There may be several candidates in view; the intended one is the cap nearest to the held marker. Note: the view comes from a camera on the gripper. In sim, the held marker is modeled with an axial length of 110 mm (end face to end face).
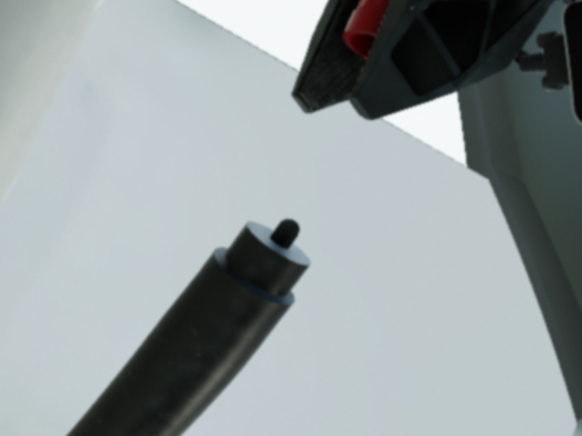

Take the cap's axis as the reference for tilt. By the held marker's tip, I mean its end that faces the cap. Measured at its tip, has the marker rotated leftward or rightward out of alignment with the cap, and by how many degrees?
Rightward, 7°
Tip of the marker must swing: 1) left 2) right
1
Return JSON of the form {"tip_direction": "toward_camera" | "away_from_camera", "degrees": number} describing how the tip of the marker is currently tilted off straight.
{"tip_direction": "toward_camera", "degrees": 7}
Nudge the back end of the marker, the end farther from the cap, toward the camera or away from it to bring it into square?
Toward the camera
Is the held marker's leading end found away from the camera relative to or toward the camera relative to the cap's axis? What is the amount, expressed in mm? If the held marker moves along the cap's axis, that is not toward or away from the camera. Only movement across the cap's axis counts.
toward, 0.8 mm
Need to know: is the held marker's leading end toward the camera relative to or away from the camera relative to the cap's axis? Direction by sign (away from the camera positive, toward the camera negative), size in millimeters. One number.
-0.8
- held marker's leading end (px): [294, 220]
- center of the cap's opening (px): [385, 53]
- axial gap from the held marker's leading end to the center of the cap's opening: 35.7 mm
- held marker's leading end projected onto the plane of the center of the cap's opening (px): [376, 48]
